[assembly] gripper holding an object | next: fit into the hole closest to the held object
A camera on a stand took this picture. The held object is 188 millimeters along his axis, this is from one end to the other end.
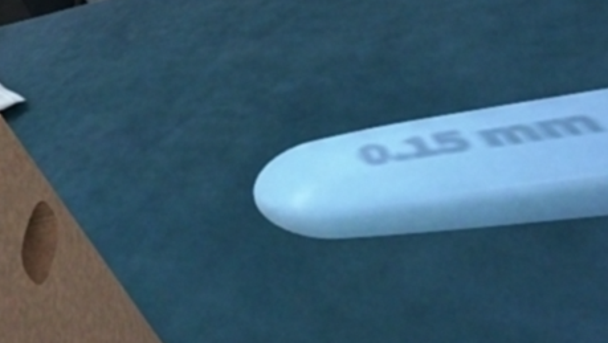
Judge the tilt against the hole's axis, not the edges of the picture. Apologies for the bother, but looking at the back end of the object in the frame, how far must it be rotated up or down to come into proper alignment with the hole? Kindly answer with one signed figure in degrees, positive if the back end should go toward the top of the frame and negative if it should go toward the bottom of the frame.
+6.6°
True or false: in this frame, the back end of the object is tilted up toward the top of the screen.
False
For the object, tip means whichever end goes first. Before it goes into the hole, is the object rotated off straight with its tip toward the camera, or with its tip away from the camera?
It's rotated with its tip toward the camera.
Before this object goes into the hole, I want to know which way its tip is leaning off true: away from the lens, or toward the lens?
Toward the lens
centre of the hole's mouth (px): (41, 240)
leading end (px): (254, 196)
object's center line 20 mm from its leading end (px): (447, 175)
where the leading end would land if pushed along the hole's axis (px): (41, 243)
